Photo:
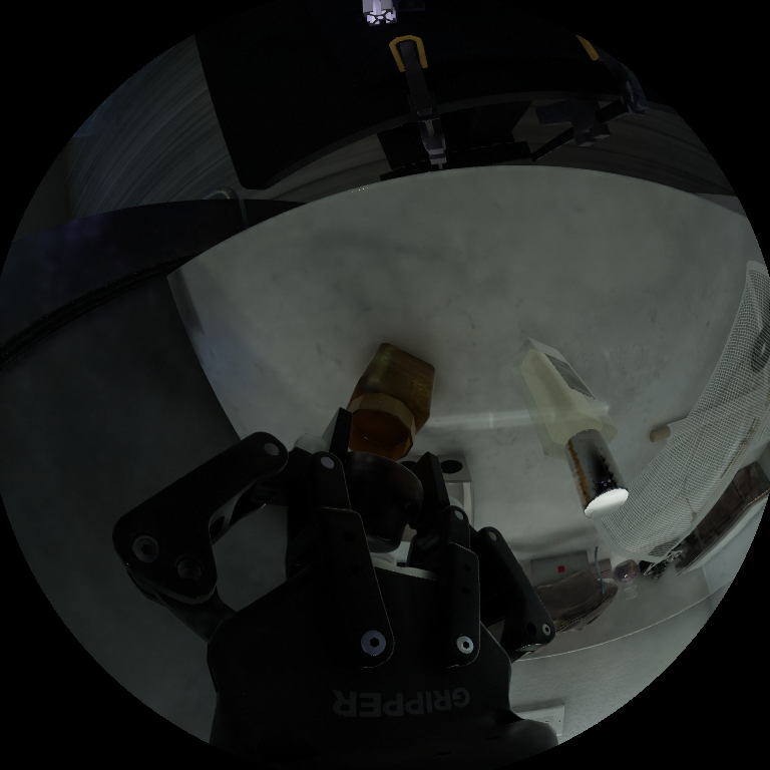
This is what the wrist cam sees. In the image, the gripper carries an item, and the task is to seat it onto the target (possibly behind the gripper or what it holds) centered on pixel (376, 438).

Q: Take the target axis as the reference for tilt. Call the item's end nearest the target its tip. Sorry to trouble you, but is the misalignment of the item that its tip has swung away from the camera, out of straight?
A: No

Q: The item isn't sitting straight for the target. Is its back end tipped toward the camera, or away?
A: Away

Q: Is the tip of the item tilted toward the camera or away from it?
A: toward

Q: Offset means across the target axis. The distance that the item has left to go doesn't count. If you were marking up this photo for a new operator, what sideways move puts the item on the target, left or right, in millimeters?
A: Left, 5.1 mm

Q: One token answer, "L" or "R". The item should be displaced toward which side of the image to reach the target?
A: L

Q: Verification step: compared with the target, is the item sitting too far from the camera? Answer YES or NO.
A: YES

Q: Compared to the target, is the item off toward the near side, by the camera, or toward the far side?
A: Toward the far side, 1.8 mm.

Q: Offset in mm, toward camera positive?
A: -1.8 mm
